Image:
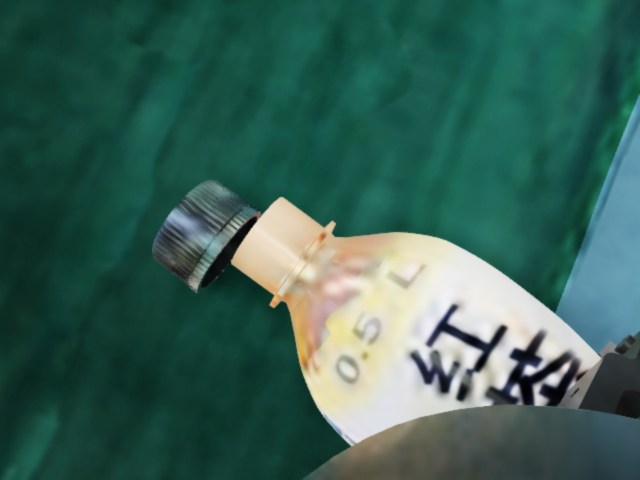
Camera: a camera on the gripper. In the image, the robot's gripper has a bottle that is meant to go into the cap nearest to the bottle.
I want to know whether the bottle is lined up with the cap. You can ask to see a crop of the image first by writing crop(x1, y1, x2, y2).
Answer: crop(160, 30, 540, 410)
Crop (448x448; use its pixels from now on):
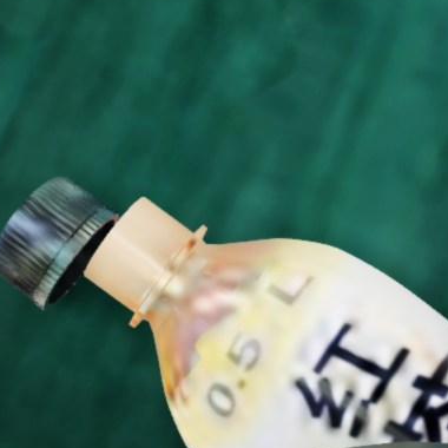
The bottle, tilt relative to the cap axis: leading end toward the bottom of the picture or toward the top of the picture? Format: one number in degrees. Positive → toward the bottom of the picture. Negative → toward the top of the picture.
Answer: 0
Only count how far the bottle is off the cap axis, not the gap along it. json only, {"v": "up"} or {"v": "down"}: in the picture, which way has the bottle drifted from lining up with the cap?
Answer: {"v": "up"}
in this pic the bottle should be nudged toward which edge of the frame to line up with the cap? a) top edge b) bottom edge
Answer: b
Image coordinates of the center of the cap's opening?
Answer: (81, 261)
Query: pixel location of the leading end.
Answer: (114, 236)
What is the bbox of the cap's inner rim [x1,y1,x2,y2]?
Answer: [48, 218, 113, 303]
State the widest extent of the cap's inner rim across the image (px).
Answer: 106
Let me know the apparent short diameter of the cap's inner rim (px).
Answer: 16
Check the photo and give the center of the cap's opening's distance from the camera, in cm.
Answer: 15.0 cm
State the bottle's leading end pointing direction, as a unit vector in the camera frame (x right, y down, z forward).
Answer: [-0.81, -0.59, 0.02]
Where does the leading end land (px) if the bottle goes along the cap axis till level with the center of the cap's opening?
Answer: (105, 229)
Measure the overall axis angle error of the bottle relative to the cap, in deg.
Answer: 0
